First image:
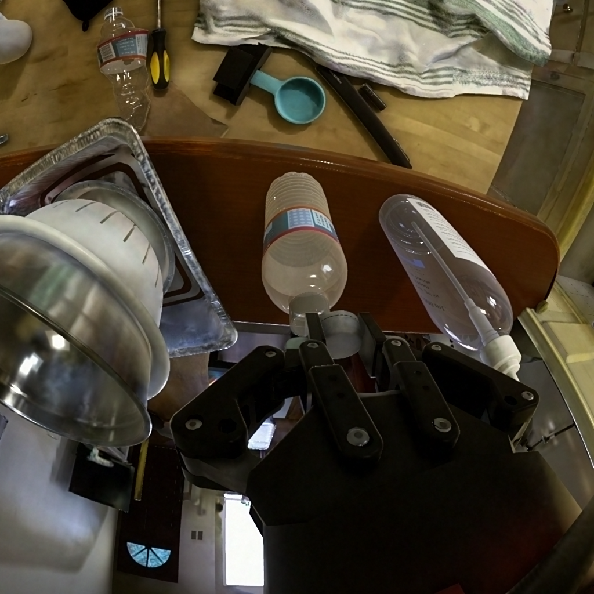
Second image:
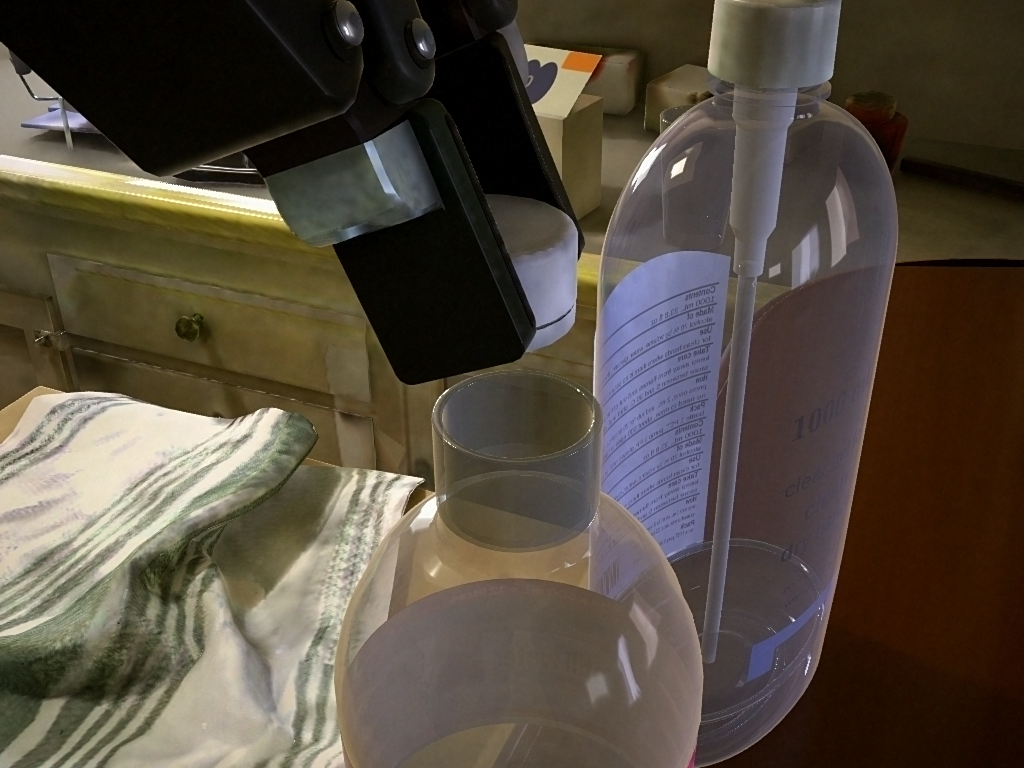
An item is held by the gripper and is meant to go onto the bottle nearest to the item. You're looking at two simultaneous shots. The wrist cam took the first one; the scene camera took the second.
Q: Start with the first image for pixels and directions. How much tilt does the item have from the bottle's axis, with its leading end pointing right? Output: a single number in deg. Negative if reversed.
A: 0
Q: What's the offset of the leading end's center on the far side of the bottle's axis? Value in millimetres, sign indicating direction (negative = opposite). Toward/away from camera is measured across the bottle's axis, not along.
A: -4.9
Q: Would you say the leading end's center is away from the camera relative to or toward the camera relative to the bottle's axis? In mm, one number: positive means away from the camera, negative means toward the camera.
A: -4.9
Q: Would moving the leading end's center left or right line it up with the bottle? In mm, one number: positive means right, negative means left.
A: -14.8
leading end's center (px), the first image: [336, 325]
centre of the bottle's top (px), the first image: [311, 324]
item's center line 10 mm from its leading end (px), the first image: [339, 339]
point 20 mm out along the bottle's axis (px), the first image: [314, 350]
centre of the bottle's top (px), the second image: [517, 412]
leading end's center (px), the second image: [492, 314]
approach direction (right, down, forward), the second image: [0.00, 0.85, 0.52]
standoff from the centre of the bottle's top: 8.5 mm
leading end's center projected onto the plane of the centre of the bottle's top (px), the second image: [492, 361]
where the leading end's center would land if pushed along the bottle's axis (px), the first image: [334, 315]
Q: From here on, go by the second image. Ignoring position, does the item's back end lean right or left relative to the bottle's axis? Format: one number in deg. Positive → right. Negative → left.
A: 0
